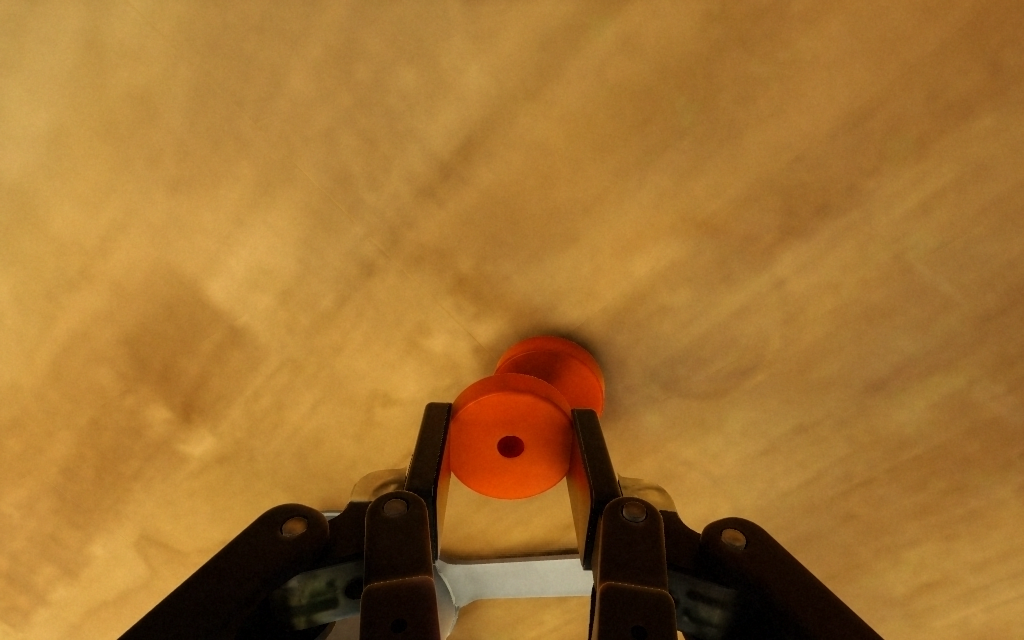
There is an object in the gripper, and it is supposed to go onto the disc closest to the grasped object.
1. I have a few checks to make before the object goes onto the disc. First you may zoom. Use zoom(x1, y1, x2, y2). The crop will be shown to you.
zoom(360, 260, 630, 530)
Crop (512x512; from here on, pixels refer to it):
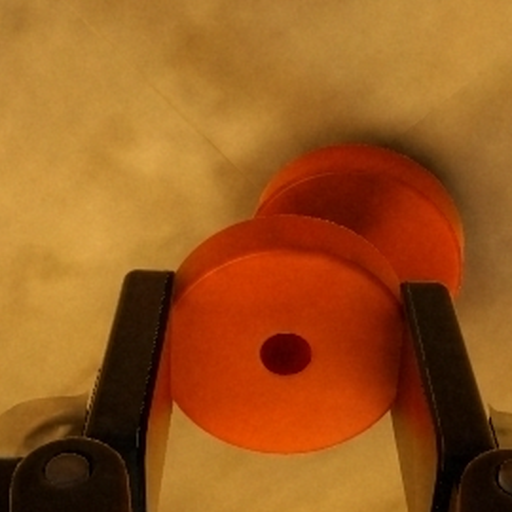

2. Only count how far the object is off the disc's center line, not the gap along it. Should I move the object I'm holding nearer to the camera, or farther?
I should move it farther.

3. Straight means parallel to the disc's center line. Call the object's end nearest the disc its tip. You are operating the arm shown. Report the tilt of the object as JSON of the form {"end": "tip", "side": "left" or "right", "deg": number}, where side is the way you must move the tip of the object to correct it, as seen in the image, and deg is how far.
{"end": "tip", "side": "right", "deg": 10}

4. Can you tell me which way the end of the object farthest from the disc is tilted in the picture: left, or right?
Right

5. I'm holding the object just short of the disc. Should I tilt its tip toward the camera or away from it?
Toward the camera.

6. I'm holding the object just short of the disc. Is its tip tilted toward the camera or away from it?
Away from the camera.
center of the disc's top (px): (351, 266)
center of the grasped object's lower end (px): (285, 316)
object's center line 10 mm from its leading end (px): (285, 357)
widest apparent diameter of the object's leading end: 241 px
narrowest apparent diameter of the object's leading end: 200 px
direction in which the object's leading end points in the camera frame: [-0.01, -0.42, 0.91]
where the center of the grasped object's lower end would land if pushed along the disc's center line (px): (303, 250)
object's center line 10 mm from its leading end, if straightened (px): (273, 357)
